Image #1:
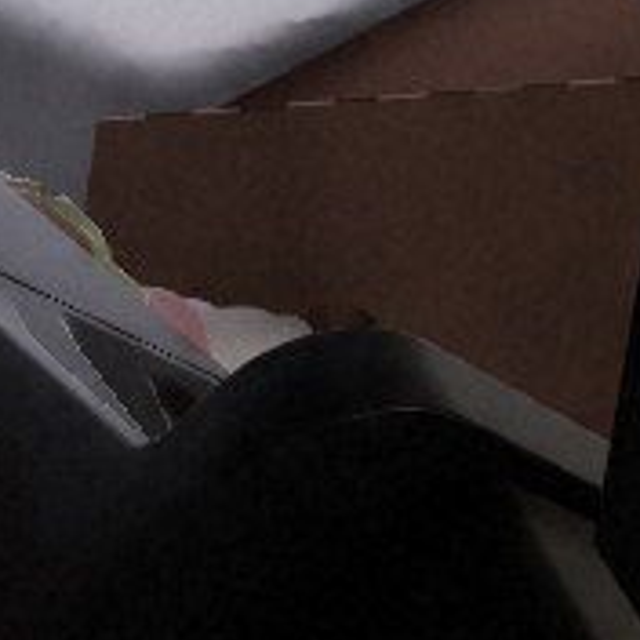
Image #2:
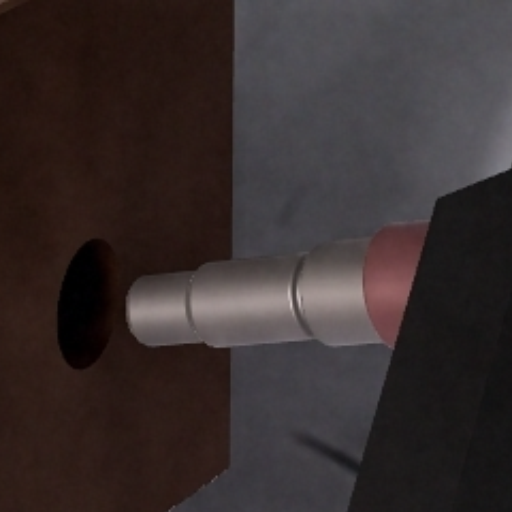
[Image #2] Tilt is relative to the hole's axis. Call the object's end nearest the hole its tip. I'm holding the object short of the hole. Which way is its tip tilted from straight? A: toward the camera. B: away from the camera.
B
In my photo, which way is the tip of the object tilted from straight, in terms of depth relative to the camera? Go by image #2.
Away from the camera
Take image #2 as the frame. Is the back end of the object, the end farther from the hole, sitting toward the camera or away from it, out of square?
Toward the camera
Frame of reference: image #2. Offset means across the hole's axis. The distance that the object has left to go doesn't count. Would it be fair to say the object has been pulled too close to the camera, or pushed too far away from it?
pushed
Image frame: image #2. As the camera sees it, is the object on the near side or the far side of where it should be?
the far side
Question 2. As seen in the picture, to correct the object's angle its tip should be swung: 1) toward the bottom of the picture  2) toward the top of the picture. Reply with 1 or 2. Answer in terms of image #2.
2
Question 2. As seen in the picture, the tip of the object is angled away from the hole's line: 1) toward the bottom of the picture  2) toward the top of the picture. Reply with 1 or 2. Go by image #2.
1
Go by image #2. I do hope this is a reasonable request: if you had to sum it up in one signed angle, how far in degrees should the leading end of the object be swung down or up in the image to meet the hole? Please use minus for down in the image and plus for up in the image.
+12°
